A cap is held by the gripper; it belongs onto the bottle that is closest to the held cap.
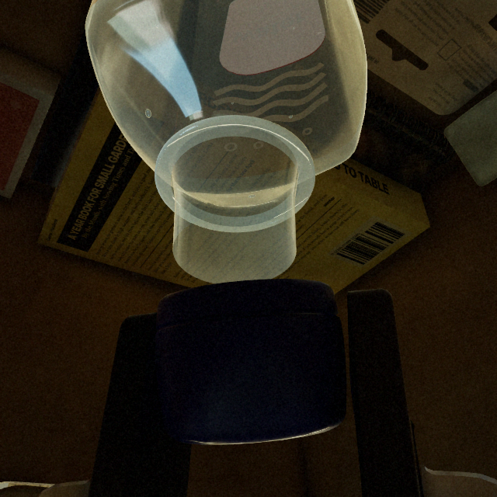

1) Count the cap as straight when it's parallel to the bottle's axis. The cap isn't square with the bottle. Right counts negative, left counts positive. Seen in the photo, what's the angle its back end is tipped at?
-4.6°
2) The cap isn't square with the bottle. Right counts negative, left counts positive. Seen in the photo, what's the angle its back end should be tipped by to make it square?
4.6°
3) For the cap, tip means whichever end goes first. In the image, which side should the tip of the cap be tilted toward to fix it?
Right
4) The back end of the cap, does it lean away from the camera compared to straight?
Yes
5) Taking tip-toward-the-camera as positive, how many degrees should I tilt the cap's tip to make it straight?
-21.8 degrees
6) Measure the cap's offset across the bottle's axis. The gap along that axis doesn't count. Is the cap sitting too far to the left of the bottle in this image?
No
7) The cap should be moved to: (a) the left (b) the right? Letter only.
a
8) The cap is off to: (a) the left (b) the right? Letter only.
b
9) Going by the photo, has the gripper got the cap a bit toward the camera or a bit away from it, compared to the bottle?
A bit toward the camera, 0.6 mm.
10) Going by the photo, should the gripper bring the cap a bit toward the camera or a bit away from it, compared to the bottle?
A bit away from the camera, 0.6 mm.
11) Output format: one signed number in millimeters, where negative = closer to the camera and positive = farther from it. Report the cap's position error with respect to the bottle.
-0.6
